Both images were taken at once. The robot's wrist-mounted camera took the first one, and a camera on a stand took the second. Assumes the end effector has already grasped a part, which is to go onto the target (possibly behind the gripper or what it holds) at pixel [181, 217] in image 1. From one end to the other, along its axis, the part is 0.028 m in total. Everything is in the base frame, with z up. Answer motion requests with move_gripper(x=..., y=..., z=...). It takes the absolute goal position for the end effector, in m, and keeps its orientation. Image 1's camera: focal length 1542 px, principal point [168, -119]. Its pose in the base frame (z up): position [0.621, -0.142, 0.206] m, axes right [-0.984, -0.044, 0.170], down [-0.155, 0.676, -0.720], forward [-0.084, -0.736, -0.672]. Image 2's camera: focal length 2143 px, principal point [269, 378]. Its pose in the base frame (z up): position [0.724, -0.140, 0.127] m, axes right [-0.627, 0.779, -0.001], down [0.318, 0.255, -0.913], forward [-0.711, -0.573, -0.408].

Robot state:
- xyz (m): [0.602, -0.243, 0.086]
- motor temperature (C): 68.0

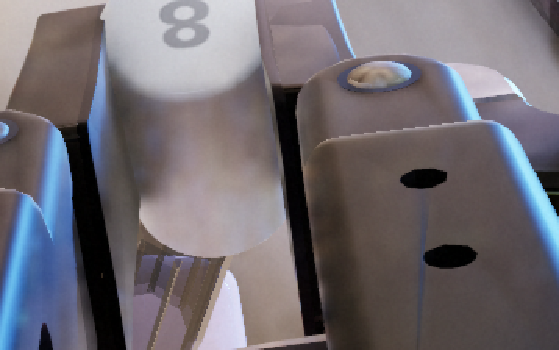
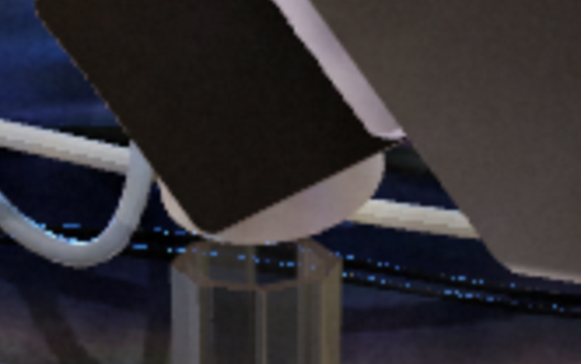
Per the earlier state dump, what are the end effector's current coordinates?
[0.602, -0.243, 0.086]
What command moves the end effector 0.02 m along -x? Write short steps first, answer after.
Now at [0.602, -0.243, 0.086]
Move by [-0.020, 0.000, 0.000]
x: 0.602 - 0.020 = 0.582
y: -0.243 + 0.000 = -0.243
z: 0.086 + 0.000 = 0.086
So: move_gripper(x=0.582, y=-0.243, z=0.086)
